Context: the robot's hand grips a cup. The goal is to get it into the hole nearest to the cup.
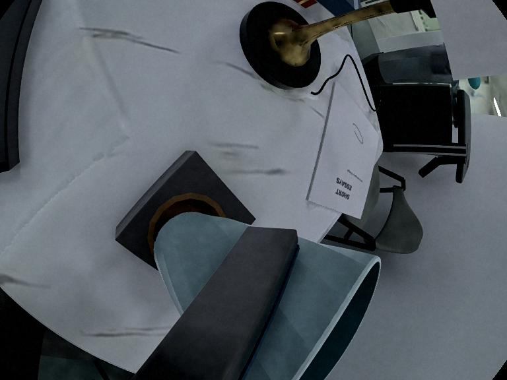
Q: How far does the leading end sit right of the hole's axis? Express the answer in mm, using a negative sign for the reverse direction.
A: -10.4

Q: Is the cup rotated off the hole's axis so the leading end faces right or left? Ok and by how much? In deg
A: 10° left

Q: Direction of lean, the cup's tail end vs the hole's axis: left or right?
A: right

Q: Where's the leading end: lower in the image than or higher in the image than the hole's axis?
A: higher

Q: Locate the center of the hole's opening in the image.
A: x=189, y=235

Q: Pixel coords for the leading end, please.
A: x=188, y=247

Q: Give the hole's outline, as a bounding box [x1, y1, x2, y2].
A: [153, 198, 223, 267]

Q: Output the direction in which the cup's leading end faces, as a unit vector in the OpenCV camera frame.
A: [-0.69, -0.16, 0.71]

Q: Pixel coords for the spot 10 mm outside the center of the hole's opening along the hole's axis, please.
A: x=193, y=239

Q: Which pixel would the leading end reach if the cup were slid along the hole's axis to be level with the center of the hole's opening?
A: x=178, y=233

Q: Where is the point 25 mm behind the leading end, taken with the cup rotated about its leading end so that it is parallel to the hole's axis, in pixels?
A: x=199, y=262
